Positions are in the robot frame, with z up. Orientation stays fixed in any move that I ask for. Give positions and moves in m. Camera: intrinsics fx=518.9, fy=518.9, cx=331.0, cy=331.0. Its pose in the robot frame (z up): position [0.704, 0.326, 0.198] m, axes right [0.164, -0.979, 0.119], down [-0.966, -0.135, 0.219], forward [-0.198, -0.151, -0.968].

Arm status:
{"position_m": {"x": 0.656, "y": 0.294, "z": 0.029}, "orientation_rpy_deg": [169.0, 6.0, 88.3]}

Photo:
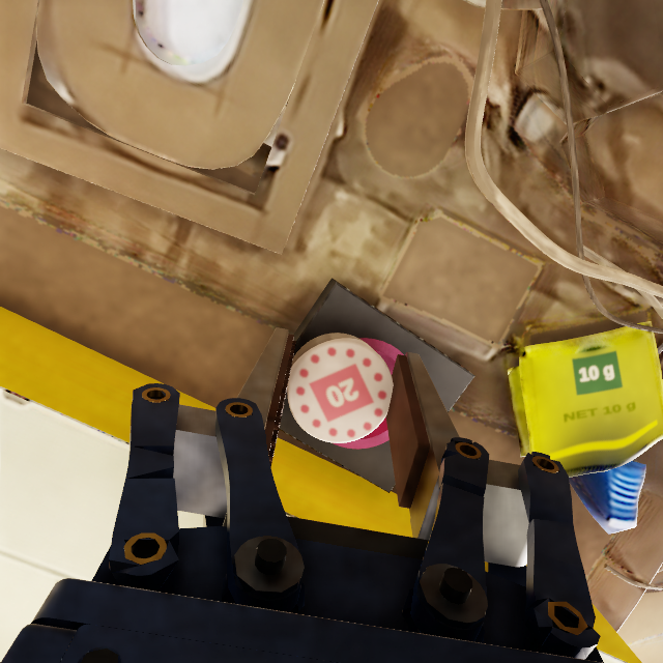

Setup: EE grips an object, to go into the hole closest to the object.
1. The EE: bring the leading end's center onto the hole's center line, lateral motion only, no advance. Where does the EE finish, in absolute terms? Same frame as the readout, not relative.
{"x": 0.649, "y": 0.282, "z": 0.029}

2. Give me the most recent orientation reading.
[169.0, 6.0, 88.3]
